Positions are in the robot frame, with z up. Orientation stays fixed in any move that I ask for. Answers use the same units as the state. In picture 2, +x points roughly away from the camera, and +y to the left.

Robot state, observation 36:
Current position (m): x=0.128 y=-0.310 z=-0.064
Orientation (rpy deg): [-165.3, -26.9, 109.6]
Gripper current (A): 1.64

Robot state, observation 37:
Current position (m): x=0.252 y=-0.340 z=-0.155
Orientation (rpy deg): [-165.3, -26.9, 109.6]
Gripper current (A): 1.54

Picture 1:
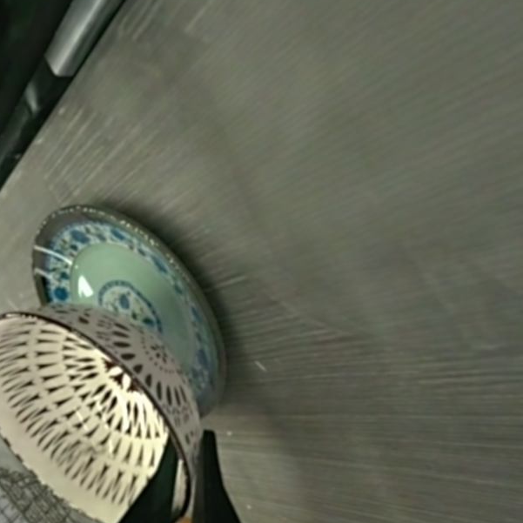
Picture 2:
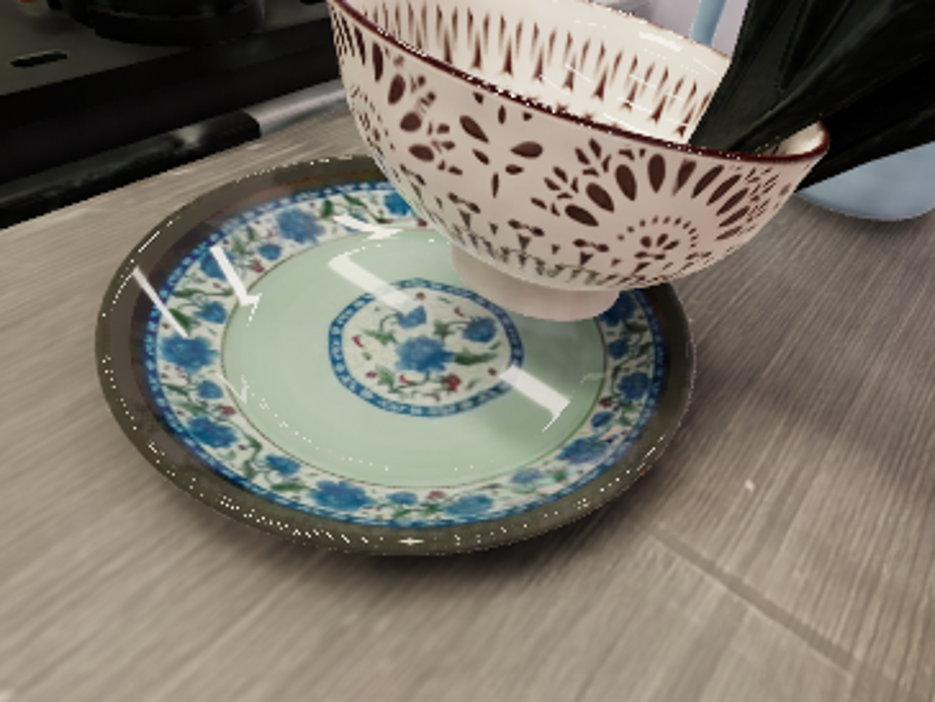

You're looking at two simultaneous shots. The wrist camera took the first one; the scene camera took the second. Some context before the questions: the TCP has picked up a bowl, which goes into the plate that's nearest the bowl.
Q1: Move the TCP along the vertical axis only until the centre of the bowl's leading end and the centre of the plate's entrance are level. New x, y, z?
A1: x=0.252 y=-0.340 z=-0.163
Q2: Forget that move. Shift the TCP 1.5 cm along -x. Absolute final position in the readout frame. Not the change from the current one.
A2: x=0.237 y=-0.340 z=-0.155
